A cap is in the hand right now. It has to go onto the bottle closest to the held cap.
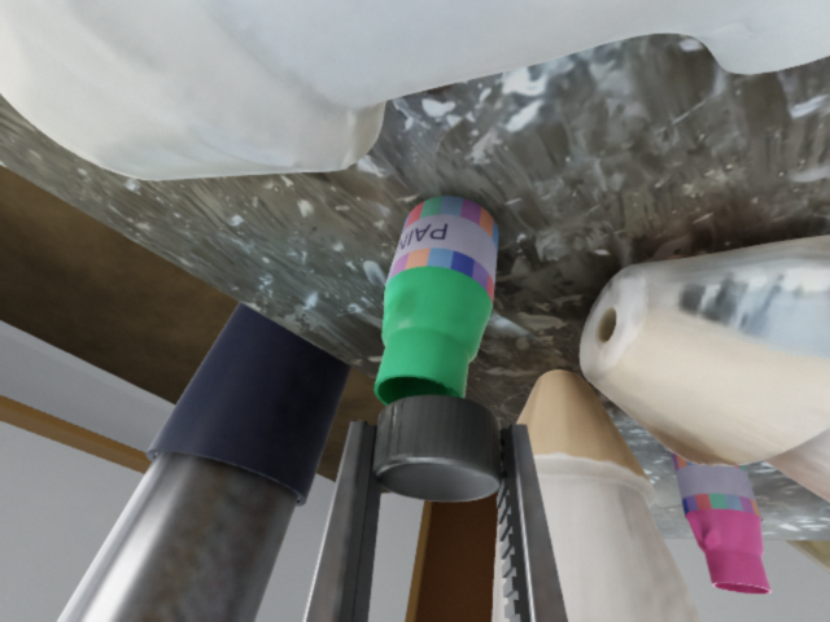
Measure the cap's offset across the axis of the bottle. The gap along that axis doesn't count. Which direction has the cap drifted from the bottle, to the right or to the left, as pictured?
It has drifted to the right.
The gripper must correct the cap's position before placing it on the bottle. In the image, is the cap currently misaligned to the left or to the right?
To the right
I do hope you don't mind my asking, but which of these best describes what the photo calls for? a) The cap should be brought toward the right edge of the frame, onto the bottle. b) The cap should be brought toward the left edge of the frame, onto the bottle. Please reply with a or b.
b
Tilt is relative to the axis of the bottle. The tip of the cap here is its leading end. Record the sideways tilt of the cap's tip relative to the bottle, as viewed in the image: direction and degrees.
Left, 6°
